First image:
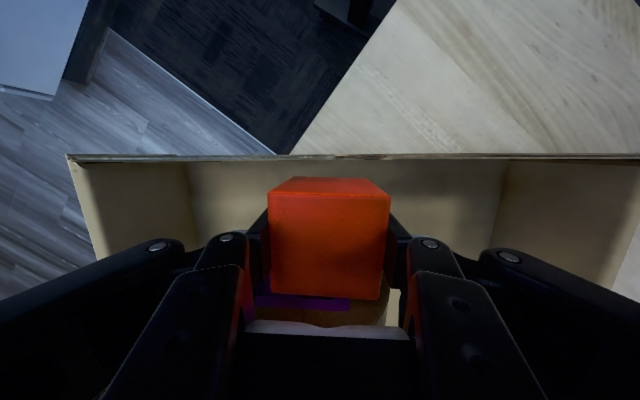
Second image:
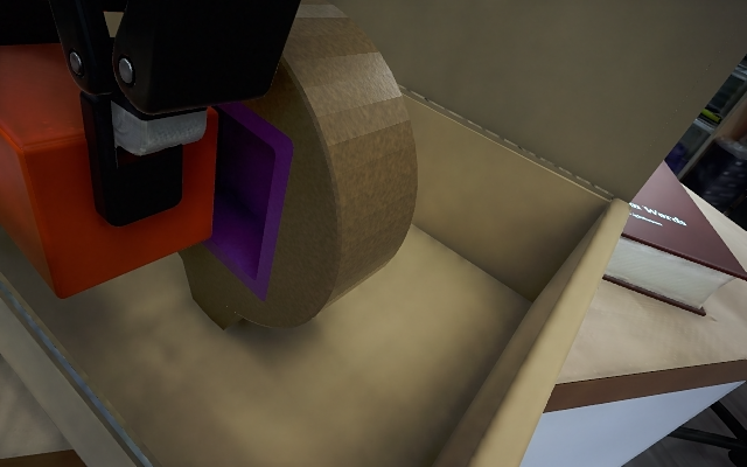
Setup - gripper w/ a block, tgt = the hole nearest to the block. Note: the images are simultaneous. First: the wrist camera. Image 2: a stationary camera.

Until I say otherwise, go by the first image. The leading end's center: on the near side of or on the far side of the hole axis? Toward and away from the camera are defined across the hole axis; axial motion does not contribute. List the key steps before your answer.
The first image: leading end at (325, 266), hole at (290, 263)
The second image: leading end at (172, 143), hole at (212, 180)
Let g be the gap along the axis, d the offset away from the first image's camera, and s the offset to the right in the first image
s ≈ 21.4 mm
In the first image it looks -2.8 mm out along the axis: 0.84 g + 0.54 d - 0.05 s = -2.8
In the second image it looks -16.5 mm across the axis (down is positive): 0.81 d - 0.59 s = -16.5
Solving: g = 1.0 mm, d = -4.8 mm
Final answer: Near side
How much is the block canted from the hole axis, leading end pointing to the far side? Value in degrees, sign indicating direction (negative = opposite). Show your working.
If it were straight, the block would be seen about 56° from end-on
It's seen about 57° from end-on
Its back end leans 57 - 56 = 1° to the far side, so its leading end points to the near side
Final answer: -1
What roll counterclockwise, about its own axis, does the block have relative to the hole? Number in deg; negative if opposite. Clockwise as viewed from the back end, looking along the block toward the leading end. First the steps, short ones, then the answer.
Across its leading end, its midline runs from (283, 263) to (369, 268)
Matched to the hole, that would run from (283, 263) to (368, 268)
So it's rolled about 1° clockwise
Final answer: -1
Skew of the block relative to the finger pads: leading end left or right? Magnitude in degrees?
1° left
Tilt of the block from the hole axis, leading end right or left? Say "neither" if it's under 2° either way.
neither
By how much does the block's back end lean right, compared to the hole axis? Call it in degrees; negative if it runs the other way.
0
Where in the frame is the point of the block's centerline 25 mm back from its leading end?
(327, 227)
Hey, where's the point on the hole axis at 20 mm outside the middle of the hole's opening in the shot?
(290, 234)
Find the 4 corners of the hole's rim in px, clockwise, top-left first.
(263, 241), (333, 244), (336, 300), (223, 293)
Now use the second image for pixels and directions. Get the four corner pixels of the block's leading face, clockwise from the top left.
(126, 38), (221, 111), (214, 238), (137, 166)
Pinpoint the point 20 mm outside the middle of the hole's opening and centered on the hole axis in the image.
(156, 198)
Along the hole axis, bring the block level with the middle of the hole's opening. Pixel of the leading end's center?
(175, 142)
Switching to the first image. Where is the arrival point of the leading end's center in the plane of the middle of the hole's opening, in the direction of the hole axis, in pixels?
(325, 268)
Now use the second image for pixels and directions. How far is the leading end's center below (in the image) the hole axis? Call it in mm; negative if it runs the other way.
-15.7
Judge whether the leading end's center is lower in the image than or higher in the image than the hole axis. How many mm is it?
15.7 mm higher
